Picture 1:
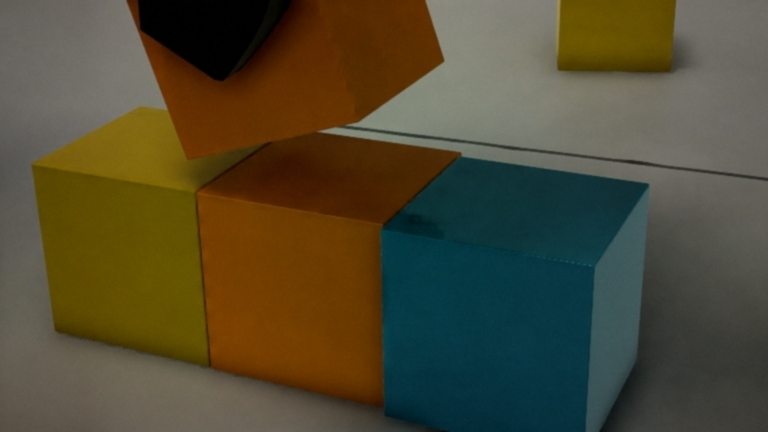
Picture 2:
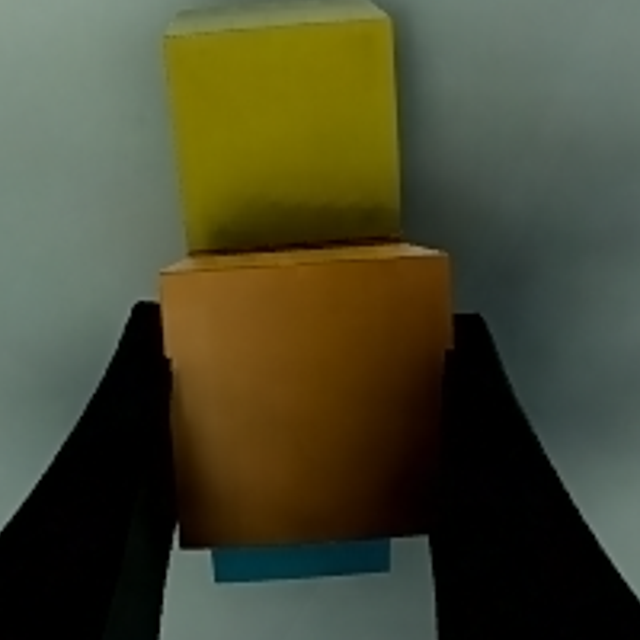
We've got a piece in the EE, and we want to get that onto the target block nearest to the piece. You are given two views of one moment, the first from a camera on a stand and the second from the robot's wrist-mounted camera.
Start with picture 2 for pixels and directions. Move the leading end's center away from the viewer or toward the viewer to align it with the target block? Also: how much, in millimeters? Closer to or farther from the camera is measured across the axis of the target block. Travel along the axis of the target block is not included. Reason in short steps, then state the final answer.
Picture 2: leading end at [302, 361], target block at [301, 342]
Picture 1: leading end at [319, 110], target block at [333, 171]
Let g be the gap along the axis, d the offset away from picture 2's camera, and s the offset to the right in picture 2
s ≈ -0.1 mm
In picture 2 it looks 3.5 mm out along the axis: 0.46 g + 0.89 d = 3.5
In picture 1 it looks 12.3 mm out along the axis: 0.93 g - 0.15 d + 0.34 s = 12.3
Solving: g = 12.8 mm, d = -2.7 mm
So: away, 2.7 mm
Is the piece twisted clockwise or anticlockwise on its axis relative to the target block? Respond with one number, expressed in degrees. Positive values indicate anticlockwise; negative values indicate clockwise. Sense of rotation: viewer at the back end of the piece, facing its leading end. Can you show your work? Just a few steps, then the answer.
Across its leading end, its midline runs from [192, 368] to [412, 354]
Matched to the target block, that would run from [192, 370] to [412, 352]
So it's rolled about 1° clockwise
So: -1
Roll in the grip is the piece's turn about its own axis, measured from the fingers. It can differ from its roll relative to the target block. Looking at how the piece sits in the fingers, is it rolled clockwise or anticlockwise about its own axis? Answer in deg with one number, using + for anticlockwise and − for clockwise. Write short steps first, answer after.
Across its leading end, its midline runs from [192, 368] to [412, 354]
Square in the fingers, that would run from [191, 358] to [412, 364]
So it's rolled about 5° anticlockwise
So: 5
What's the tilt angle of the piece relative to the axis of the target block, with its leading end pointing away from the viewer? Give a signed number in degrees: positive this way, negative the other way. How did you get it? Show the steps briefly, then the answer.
Leading end at [302, 361]
30 mm back along its center line: [310, 394]
If it were straight, that would be at [313, 455]
The difference has a component of 55.2 px toward the viewer
At about 5.64 px/mm, that's 55.2 / 5.64 = 9.8 mm
Its back end leans asin(9.8 / 30) = 19° that way, so its leading end points away from the viewer
So: 19
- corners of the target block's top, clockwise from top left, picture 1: [194, 192], [292, 127], [463, 151], [384, 224]
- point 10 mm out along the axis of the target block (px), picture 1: [332, 124]
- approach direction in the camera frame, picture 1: [0.02, 0.91, 0.40]
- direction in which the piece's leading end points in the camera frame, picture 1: [0.31, 0.92, 0.25]
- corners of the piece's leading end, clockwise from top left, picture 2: [184, 258], [407, 243], [415, 461], [199, 474]
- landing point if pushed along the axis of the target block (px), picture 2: [299, 330]
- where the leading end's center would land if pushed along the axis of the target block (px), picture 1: [321, 170]
